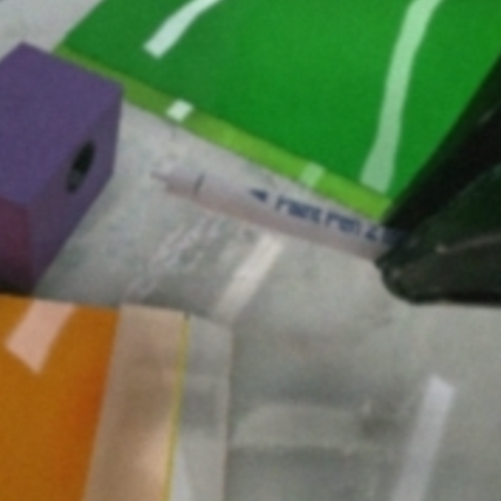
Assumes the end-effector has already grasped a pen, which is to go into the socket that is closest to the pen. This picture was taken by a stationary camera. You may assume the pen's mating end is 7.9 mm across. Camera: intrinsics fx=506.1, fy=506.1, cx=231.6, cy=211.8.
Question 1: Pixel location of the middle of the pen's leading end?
[150, 172]
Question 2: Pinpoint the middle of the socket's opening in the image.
[81, 167]
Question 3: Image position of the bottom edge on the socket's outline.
[71, 190]
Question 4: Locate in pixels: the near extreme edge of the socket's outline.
[73, 164]
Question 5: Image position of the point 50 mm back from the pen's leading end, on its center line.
[337, 230]
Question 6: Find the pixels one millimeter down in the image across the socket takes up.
3.7
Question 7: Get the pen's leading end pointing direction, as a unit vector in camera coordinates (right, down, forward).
[-0.95, -0.30, 0.06]
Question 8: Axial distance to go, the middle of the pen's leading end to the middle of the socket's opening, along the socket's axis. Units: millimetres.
18.8 mm
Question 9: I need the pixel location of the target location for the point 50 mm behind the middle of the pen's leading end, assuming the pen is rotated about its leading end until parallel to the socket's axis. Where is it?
[328, 248]
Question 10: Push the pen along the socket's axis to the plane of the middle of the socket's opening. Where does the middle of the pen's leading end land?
[83, 143]
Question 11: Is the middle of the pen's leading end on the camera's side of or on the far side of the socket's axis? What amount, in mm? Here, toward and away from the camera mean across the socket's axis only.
Unclear from this view: probably between 15.0 mm to the camera's side and 4.0 mm to the camera's side. A closer look or another angle would help.
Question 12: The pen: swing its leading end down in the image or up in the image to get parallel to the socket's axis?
up
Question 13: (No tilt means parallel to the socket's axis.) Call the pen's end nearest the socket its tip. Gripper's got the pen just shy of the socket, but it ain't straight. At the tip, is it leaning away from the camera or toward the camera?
Away
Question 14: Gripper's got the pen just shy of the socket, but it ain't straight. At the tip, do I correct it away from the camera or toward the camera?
Toward
